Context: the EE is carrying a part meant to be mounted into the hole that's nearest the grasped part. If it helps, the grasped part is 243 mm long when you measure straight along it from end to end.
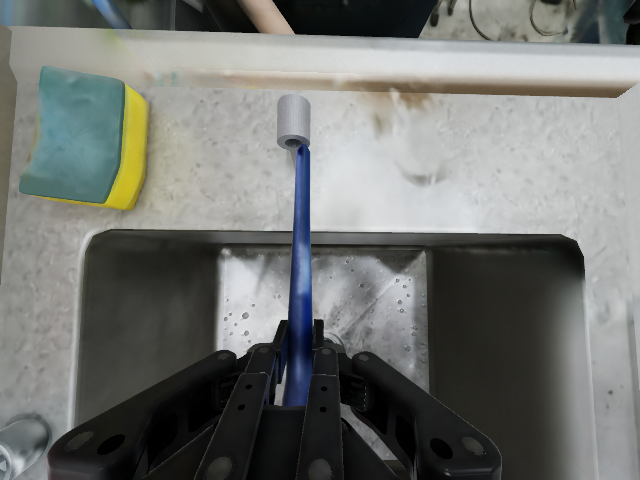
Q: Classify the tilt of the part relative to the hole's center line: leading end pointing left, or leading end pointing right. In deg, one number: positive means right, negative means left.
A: 0

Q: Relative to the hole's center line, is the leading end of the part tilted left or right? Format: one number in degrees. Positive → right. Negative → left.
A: 0

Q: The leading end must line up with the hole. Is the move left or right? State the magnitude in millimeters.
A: Left, 6.9 mm

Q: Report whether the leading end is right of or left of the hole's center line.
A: Right

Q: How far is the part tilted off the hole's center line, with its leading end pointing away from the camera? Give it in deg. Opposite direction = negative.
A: -1
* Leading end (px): (303, 145)
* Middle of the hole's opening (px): (293, 143)
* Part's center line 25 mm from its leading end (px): (302, 180)
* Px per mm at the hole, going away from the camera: 0.7
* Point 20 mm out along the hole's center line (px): (293, 171)
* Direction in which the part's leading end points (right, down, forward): [0.01, -1.00, 0.03]
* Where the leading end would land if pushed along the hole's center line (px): (303, 143)
